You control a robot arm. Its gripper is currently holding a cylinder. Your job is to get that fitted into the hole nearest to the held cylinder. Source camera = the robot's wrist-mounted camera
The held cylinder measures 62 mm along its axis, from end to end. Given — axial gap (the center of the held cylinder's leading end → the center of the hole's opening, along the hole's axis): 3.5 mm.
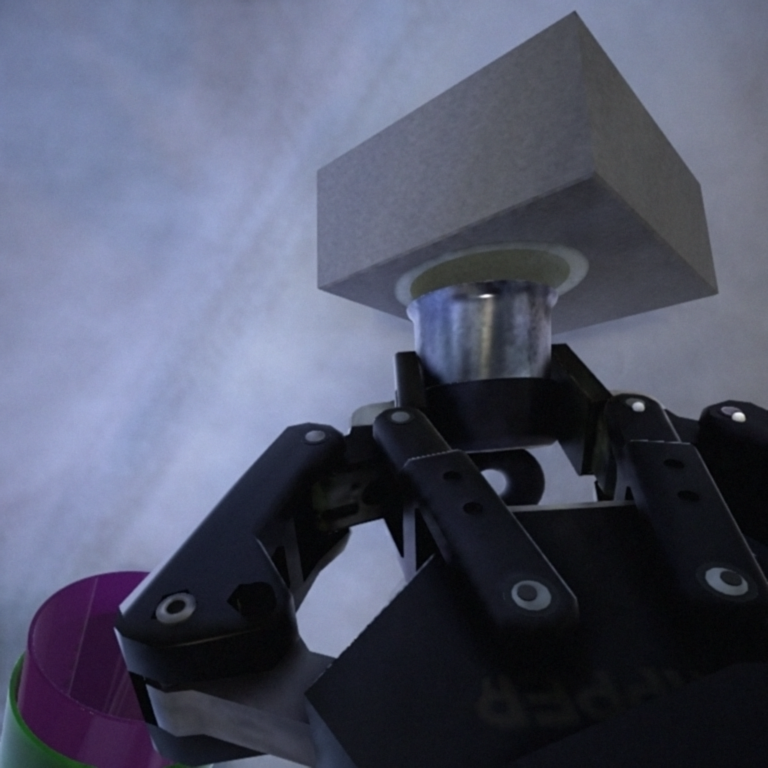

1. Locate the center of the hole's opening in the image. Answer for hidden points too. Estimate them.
(488, 284)
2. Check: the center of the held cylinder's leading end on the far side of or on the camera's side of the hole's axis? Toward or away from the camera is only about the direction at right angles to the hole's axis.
Far side
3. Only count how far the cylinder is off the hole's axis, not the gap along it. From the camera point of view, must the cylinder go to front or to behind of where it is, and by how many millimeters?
To front, 6 mm
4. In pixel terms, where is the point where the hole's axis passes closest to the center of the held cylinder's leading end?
(489, 296)
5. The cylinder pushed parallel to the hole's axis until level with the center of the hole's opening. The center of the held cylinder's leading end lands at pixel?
(479, 293)
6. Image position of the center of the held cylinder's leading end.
(480, 304)
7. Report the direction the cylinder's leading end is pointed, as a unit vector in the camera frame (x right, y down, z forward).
[-0.03, -0.98, 0.17]
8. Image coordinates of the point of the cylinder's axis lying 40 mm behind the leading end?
(488, 444)
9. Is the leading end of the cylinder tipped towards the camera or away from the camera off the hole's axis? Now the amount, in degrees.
Towards, 2.9 deg
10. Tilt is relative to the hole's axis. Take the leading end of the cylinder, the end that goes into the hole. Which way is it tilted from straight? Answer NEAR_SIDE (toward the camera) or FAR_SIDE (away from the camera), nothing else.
NEAR_SIDE
